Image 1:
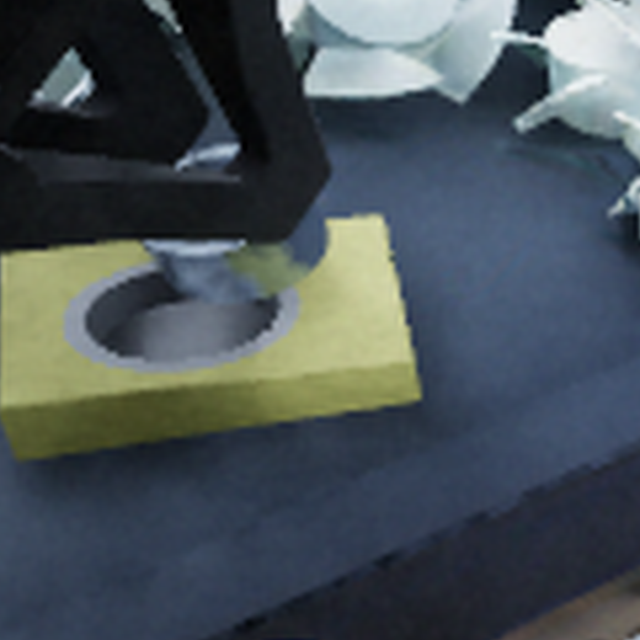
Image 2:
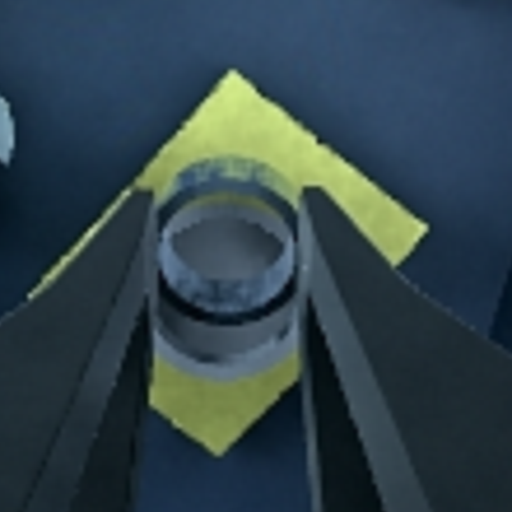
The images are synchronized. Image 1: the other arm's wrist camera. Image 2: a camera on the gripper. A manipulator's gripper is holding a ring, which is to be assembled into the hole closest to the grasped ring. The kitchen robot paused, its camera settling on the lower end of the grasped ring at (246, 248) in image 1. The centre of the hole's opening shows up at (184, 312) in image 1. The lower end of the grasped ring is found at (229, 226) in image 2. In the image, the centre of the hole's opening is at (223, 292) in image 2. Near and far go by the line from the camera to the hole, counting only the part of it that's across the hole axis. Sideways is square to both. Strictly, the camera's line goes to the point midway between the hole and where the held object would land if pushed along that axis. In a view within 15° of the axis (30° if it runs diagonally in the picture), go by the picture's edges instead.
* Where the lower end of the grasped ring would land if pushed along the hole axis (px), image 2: (229, 222)
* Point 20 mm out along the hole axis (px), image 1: (152, 204)
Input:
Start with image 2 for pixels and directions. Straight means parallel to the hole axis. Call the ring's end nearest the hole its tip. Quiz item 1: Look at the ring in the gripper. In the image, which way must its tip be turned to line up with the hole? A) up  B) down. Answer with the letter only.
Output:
B
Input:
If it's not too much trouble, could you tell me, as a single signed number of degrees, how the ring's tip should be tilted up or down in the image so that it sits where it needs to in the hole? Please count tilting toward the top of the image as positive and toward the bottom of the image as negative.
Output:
-15°
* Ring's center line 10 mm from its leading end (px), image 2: (227, 251)
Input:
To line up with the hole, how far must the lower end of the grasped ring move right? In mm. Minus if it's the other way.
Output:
-1.0
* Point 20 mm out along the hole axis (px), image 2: (218, 319)
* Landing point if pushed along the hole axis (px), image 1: (255, 279)
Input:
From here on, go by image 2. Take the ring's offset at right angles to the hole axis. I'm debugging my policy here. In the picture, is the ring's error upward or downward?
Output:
Upward
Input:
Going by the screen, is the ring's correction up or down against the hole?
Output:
The correction is down on the screen.
